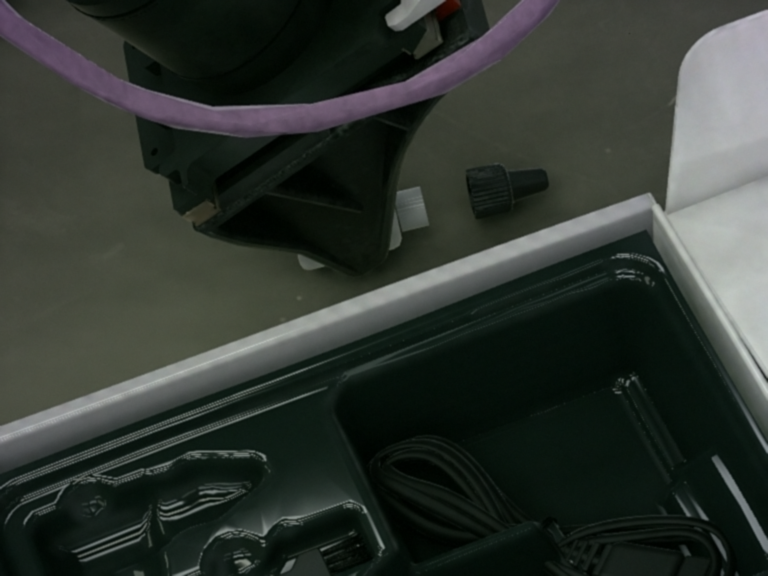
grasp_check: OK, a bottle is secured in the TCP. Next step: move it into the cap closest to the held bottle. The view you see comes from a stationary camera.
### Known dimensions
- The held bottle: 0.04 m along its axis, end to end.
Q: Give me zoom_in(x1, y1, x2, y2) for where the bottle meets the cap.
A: zoom_in(360, 130, 500, 270)
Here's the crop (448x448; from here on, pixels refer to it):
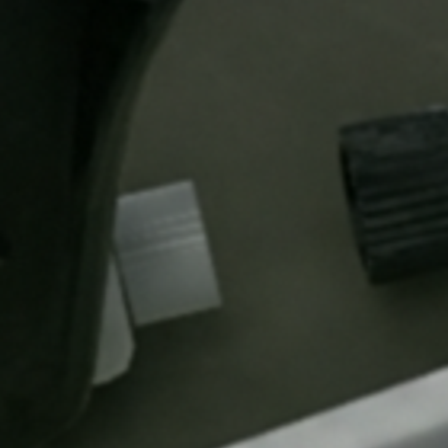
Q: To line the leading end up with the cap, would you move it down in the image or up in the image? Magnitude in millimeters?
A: 0.5 mm up
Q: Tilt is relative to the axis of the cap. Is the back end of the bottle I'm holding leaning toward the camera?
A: No.
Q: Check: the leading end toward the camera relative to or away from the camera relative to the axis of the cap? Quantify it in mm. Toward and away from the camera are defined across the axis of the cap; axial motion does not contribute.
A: Hard to tell from this view: probably between 15.0 mm toward and 1.0 mm away. I'd look again from closer, or from another side.
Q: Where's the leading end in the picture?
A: [206, 242]
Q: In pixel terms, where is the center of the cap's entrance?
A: [353, 206]
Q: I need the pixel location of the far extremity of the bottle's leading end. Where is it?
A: [205, 242]
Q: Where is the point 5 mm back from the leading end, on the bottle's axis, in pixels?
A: [154, 255]
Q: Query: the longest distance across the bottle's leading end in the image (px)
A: 125
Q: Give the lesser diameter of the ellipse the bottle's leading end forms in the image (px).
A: 1
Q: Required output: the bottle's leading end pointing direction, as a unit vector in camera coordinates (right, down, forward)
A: [0.97, -0.24, -0.02]
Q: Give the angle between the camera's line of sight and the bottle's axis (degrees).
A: 90
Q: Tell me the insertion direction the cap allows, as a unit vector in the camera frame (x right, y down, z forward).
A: [0.98, -0.20, 0.05]
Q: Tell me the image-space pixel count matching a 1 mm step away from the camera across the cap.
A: 0.9
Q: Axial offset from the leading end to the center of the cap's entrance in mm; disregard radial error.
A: 14.8 mm
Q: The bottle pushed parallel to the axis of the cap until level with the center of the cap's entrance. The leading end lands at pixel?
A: [361, 211]
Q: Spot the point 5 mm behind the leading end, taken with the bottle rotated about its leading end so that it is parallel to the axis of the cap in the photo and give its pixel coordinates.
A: [153, 253]
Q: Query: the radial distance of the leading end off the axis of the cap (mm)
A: 7.8
